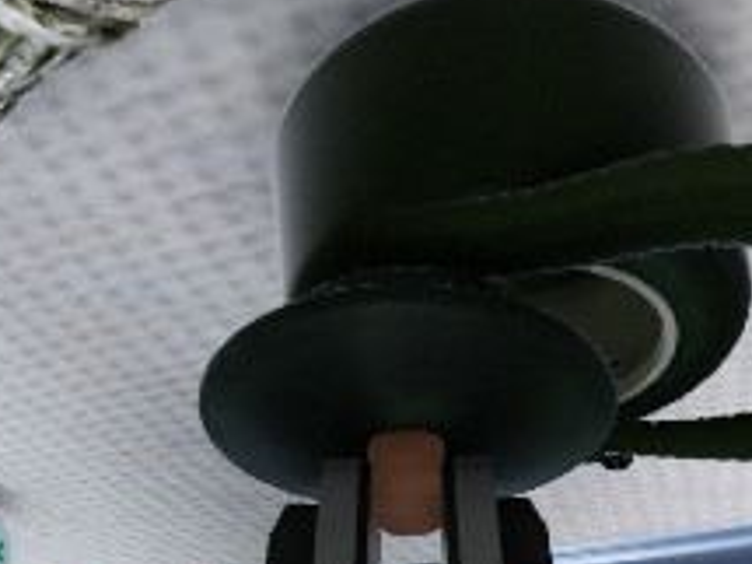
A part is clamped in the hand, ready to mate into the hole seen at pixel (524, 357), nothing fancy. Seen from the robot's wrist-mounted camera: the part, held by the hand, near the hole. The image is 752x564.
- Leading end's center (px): (407, 354)
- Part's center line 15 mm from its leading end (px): (408, 441)
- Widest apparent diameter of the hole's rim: 286 px
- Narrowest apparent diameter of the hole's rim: 154 px
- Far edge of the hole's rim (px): (520, 424)
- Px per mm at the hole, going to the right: 5.5
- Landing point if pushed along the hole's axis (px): (407, 297)
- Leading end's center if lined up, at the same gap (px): (529, 410)
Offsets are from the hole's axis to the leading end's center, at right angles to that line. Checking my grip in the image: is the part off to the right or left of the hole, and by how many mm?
Left, 19.3 mm
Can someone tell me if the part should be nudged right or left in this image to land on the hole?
It should be nudged right.
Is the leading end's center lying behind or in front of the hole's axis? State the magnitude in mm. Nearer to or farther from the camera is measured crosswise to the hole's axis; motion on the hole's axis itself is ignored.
In front, 20.0 mm
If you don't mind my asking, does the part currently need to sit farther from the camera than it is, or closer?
farther
